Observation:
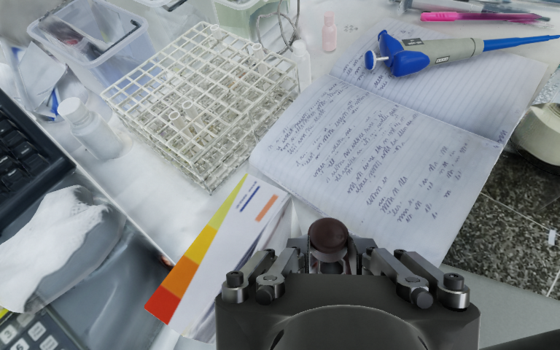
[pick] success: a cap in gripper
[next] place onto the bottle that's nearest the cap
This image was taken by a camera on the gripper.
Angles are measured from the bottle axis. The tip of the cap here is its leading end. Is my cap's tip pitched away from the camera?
No.

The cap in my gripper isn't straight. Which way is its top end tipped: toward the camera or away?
Away from the camera.

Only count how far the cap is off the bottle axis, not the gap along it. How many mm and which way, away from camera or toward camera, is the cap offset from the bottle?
5.0 mm away from the camera.

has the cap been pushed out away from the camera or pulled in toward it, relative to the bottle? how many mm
pushed out away from the camera, 5.0 mm

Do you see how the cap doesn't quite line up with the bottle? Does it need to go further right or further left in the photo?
It needs to go further right.

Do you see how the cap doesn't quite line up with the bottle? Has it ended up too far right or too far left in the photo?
It's ended up too far left.

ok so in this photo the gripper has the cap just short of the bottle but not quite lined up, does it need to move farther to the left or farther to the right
farther to the right
